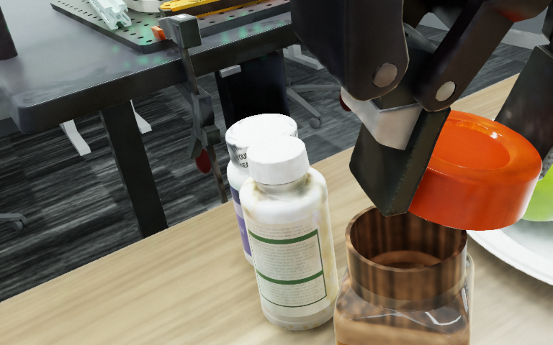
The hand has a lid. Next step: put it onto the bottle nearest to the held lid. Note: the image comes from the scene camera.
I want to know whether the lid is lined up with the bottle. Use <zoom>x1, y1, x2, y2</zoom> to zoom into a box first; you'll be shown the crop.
<zoom>220, 15, 550, 345</zoom>
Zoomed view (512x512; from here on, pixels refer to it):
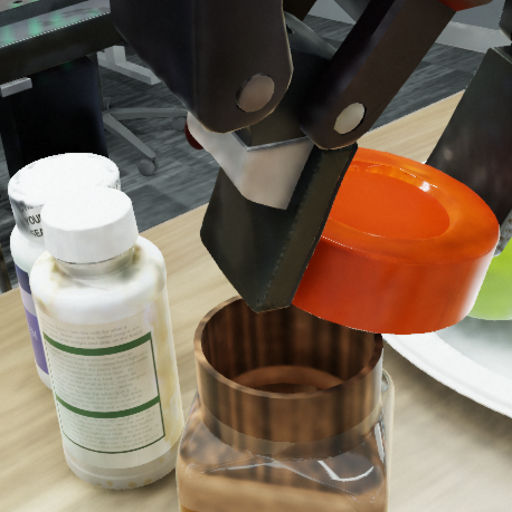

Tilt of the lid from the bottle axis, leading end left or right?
left

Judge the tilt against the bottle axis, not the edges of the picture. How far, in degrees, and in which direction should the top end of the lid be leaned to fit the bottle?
14° to the left
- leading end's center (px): (356, 263)
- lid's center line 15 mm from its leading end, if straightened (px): (357, 196)
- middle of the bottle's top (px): (285, 337)
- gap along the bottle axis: 14.3 mm
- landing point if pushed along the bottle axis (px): (355, 321)

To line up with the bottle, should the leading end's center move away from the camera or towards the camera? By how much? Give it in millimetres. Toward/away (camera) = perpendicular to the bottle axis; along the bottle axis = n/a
towards, 5.8 mm

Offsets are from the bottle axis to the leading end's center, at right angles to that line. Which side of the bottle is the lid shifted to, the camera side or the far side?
The far side, 5.8 mm.
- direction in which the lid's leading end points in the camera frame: [-0.09, 0.83, 0.55]
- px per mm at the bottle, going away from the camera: 3.0
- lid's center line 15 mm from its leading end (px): (377, 197)
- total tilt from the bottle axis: 14°
